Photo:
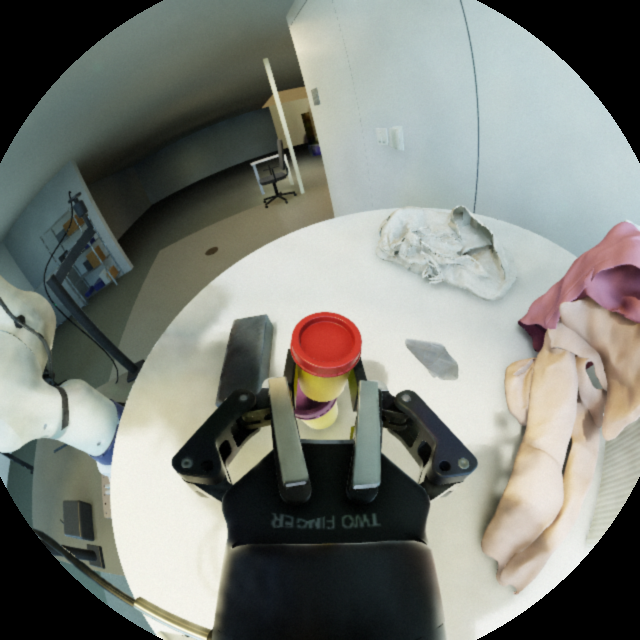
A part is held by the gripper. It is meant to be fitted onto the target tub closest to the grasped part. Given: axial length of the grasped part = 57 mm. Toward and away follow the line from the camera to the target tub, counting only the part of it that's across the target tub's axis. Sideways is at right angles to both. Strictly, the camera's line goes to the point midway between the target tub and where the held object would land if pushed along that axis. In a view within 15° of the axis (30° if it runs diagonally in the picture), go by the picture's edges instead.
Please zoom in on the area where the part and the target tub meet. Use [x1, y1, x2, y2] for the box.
[240, 290, 390, 440]
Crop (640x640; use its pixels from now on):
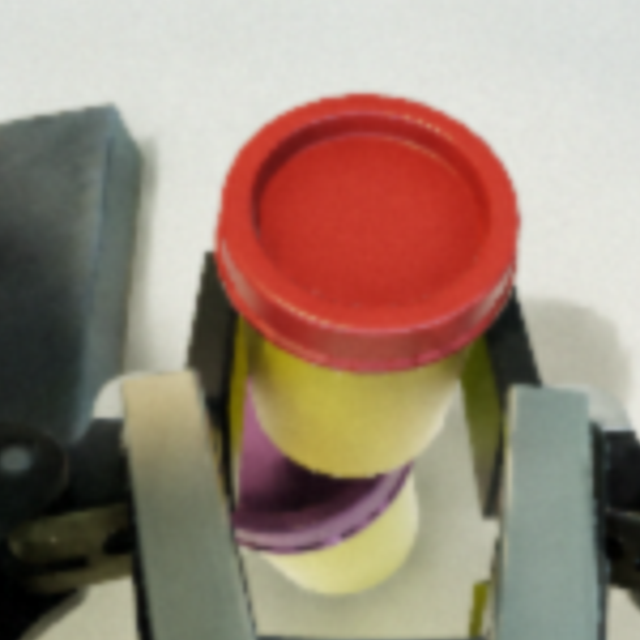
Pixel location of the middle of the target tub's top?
(284, 419)
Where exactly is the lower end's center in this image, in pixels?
(350, 388)
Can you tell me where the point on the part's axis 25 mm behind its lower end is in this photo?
(358, 319)
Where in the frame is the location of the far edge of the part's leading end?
(314, 309)
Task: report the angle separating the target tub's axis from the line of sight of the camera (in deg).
30
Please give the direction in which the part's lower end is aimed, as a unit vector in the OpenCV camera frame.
[-0.04, 0.66, 0.75]
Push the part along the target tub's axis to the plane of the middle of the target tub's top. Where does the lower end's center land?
(358, 409)
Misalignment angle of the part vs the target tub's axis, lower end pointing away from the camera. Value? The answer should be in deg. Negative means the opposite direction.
+7
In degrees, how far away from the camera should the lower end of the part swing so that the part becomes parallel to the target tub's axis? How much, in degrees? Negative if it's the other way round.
-7
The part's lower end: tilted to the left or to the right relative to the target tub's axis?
left
